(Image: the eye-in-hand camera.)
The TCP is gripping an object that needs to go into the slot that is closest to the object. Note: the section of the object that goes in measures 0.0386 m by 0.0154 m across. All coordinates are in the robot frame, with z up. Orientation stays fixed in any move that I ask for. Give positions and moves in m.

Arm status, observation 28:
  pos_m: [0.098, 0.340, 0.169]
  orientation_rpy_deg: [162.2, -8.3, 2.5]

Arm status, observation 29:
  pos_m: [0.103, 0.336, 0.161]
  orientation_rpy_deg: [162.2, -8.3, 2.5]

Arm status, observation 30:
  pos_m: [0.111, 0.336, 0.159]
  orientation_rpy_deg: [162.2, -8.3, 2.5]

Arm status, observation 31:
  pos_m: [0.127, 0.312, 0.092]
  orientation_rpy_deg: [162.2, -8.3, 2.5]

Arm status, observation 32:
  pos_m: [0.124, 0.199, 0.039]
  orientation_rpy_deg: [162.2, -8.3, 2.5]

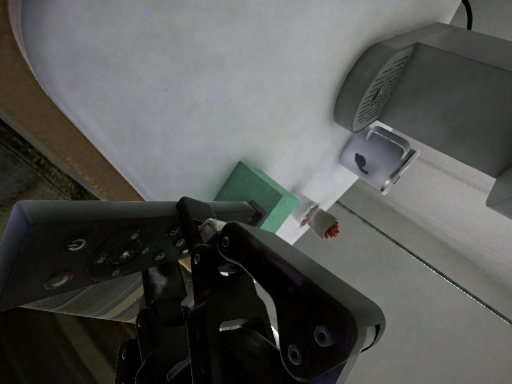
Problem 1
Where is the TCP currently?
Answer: [0.124, 0.199, 0.039]
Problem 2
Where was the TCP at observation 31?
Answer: [0.127, 0.312, 0.092]
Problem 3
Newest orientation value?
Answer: [162.2, -8.3, 2.5]
